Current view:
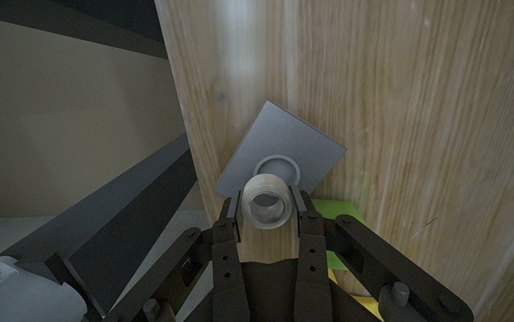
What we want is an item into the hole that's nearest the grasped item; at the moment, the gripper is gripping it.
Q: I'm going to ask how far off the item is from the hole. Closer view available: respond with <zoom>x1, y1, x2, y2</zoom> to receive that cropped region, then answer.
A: <zoom>180, 120, 310, 250</zoom>
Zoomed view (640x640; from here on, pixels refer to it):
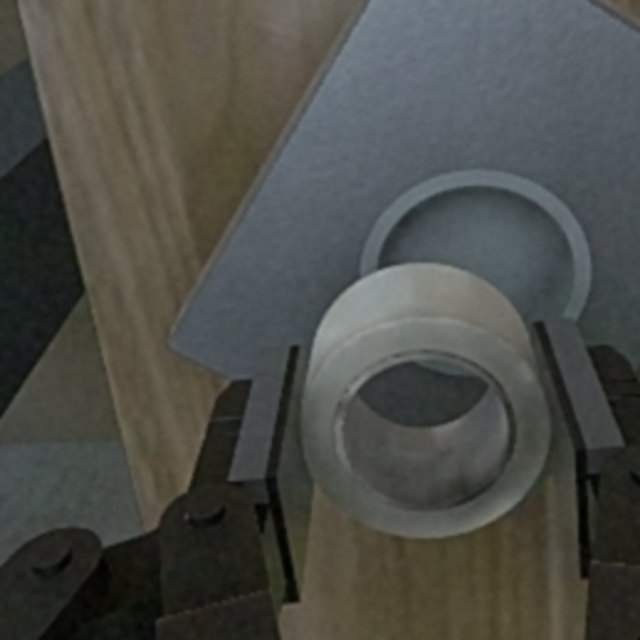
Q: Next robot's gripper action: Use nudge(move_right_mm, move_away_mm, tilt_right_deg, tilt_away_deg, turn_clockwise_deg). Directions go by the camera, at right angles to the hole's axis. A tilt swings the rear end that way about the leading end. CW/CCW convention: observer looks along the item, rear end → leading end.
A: nudge(11.7, -1.7, -1, 4, 0)
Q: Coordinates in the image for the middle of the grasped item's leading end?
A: [421, 363]
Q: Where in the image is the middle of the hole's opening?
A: [475, 277]
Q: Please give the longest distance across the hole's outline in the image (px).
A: 199 px
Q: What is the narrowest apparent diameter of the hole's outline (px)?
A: 176 px
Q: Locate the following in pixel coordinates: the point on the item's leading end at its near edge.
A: [411, 261]
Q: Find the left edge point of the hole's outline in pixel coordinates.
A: [376, 285]
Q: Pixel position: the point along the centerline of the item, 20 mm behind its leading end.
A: [424, 424]
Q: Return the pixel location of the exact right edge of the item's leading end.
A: [531, 354]
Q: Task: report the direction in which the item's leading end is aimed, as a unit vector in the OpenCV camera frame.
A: [0.02, -0.31, 0.95]
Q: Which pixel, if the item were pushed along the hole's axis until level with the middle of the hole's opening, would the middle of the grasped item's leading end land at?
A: [419, 289]
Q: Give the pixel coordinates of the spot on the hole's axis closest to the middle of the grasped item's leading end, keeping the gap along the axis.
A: [485, 350]
